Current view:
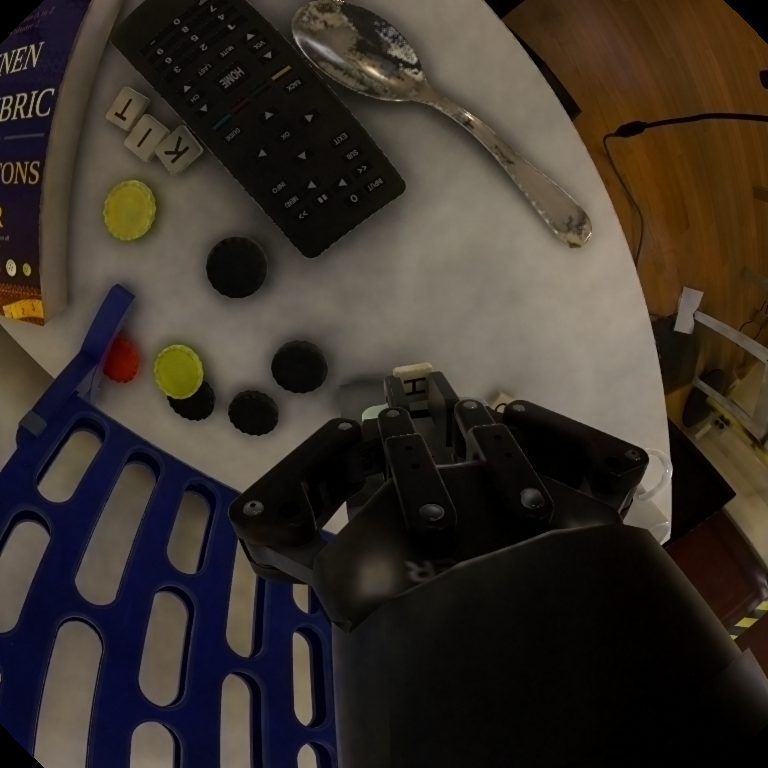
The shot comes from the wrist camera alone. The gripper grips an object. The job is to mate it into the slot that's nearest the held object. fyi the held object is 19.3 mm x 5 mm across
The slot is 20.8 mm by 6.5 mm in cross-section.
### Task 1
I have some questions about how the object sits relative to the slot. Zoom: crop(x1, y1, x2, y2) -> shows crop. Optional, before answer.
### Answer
crop(360, 370, 460, 470)
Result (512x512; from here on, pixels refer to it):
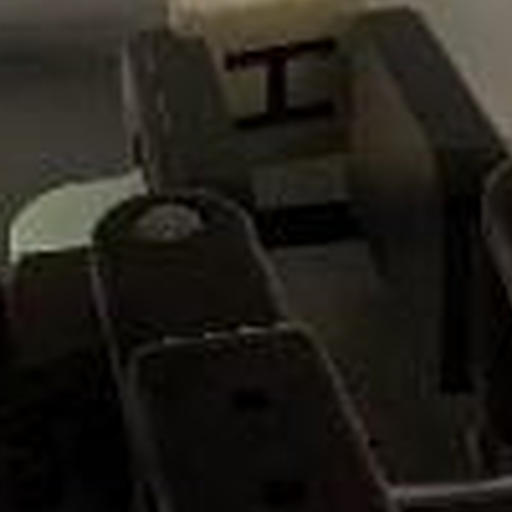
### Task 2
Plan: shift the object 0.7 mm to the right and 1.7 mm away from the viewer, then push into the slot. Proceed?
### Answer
No. Swing the object's rear end 3° toward the viewer, pivoting on its leading end. Roll it 9° clockwise, as seen from its rear end. Then make that move, and guide it straight in.
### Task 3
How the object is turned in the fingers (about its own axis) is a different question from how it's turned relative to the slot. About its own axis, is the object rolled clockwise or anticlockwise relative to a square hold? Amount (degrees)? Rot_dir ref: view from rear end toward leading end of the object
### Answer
10° anticlockwise
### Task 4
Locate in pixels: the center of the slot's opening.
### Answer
(274,228)
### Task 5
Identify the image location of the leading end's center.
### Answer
(270,157)
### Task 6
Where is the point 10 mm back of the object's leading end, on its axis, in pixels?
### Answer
(271,69)
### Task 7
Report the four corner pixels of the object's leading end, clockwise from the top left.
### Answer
(171,161), (350,128), (369,153), (186,187)
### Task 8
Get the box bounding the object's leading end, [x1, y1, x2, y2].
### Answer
[171, 128, 369, 187]
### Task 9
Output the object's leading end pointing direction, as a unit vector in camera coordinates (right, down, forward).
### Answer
[0.03, 0.87, 0.49]
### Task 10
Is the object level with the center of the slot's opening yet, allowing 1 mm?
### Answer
no
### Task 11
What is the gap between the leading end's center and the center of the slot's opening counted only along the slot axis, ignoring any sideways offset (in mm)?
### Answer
10.1
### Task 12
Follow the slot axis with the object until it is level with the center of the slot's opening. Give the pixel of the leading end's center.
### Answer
(267,237)
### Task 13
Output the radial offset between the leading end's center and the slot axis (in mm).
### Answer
1.8
